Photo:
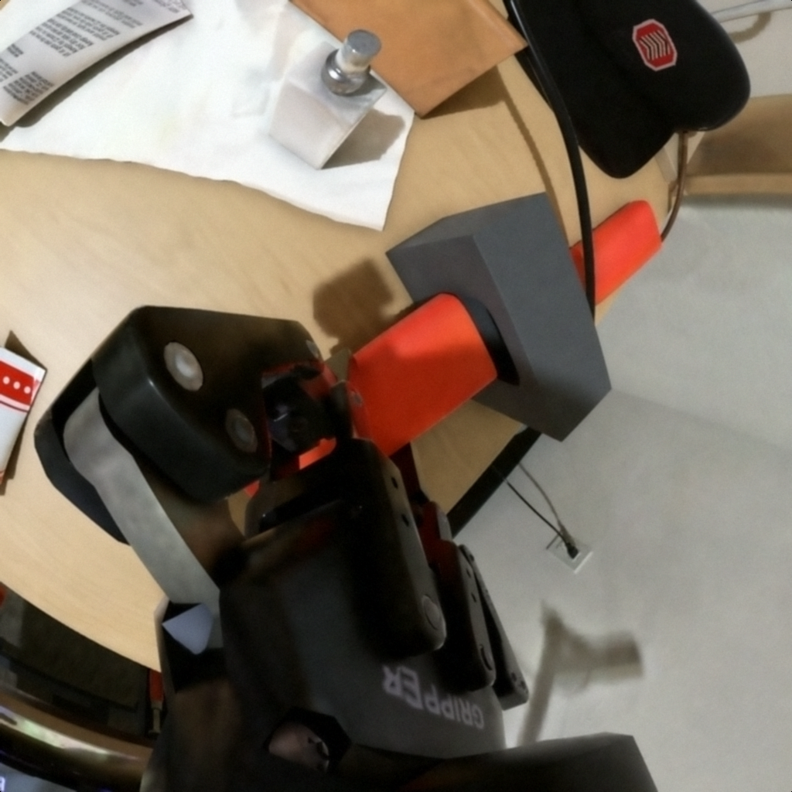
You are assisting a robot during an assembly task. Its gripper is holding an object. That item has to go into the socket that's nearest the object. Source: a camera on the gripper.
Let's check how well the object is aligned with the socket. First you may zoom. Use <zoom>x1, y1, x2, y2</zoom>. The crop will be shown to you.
<zoom>240, 160, 630, 550</zoom>
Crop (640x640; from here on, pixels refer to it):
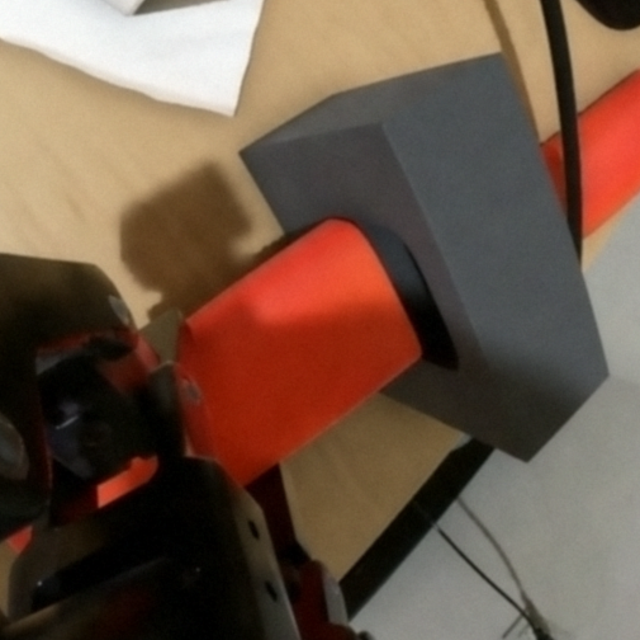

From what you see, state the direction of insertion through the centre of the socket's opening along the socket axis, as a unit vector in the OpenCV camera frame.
[0.78, -0.61, 0.17]

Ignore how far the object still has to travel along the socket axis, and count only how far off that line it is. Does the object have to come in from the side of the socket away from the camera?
Yes

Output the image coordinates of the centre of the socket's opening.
(409, 299)

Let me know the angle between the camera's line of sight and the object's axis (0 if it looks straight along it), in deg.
69

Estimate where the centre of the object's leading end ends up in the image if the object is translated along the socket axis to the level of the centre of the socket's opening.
(384, 282)

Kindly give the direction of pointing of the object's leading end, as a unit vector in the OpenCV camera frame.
[0.80, -0.59, 0.11]

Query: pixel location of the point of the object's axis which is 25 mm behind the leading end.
(297, 346)

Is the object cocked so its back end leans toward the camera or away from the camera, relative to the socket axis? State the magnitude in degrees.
4° away

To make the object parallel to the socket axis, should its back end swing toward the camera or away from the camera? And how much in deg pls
4° toward

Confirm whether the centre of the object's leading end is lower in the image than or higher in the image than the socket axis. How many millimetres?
7 mm higher

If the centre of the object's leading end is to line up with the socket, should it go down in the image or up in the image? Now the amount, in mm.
7 mm down

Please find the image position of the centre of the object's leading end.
(376, 288)
